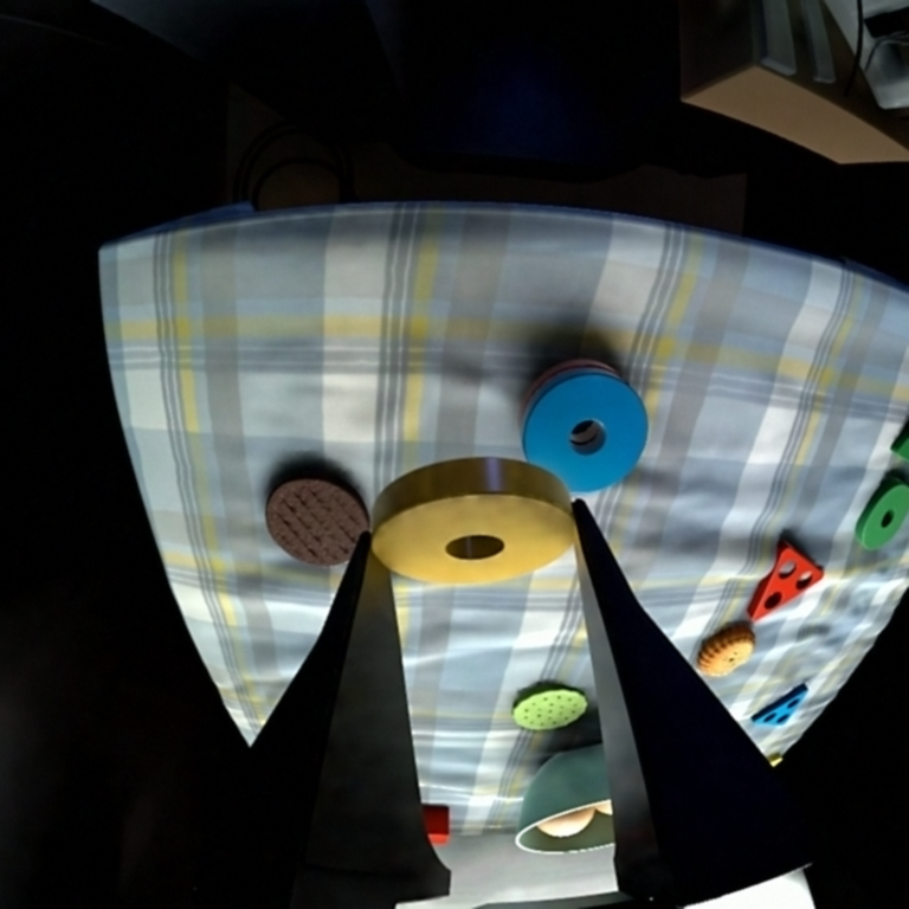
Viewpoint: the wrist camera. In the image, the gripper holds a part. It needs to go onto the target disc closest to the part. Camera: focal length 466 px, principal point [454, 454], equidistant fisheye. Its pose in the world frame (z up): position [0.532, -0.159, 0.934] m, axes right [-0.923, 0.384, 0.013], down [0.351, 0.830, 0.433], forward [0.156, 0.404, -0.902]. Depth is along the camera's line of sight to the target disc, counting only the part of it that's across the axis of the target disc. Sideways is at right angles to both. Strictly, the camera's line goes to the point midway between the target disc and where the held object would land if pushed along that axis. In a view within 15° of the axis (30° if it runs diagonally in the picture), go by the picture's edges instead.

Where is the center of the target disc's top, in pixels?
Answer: [588, 437]

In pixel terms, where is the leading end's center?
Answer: [472, 514]

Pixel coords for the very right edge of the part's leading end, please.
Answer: [569, 491]

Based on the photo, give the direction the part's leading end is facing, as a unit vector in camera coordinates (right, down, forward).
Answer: [-0.05, -0.80, 0.59]

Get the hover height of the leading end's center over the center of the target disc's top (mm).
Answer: 52

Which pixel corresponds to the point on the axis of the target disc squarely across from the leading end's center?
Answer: [642, 523]

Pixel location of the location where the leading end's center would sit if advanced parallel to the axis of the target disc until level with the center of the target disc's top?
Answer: [464, 426]

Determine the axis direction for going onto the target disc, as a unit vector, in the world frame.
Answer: [0.00, 0.00, -1.00]

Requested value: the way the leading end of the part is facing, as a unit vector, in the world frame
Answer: [-0.14, -0.45, -0.88]

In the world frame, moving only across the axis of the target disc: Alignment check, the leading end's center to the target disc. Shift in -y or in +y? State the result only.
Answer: +y

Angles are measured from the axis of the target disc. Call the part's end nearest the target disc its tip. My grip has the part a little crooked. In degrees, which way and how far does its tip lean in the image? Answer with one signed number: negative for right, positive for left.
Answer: -9°

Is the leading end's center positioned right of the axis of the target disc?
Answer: no

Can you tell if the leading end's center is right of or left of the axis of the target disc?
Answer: left

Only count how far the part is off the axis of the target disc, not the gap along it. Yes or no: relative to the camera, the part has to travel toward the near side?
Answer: No

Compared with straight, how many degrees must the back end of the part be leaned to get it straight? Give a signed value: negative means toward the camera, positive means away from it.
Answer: -27°

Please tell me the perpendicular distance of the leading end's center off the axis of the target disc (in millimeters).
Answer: 42
